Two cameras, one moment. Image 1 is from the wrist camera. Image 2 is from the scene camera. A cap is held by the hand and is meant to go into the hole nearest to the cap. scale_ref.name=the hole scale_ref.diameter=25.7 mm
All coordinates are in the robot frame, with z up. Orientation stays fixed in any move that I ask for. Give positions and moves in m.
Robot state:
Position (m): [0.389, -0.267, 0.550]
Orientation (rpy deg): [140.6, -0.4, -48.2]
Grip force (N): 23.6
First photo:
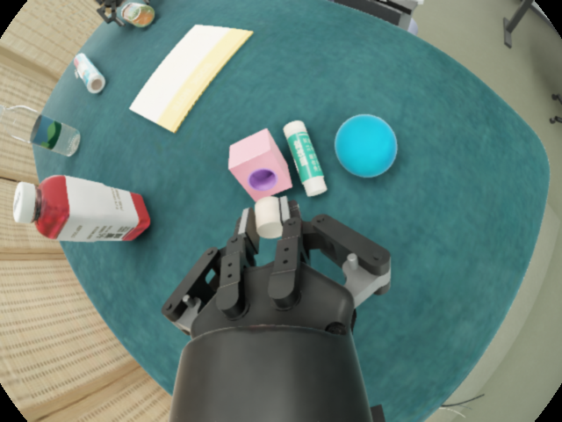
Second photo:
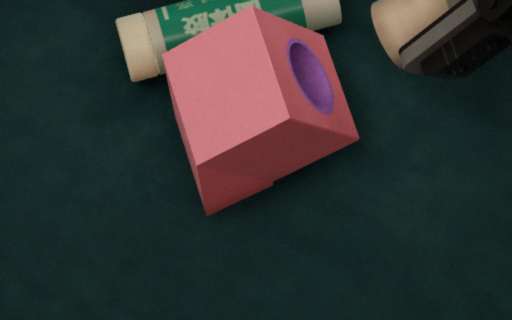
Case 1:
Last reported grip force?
23.6 N
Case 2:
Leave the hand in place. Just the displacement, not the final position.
[0.000, 0.000, 0.000]
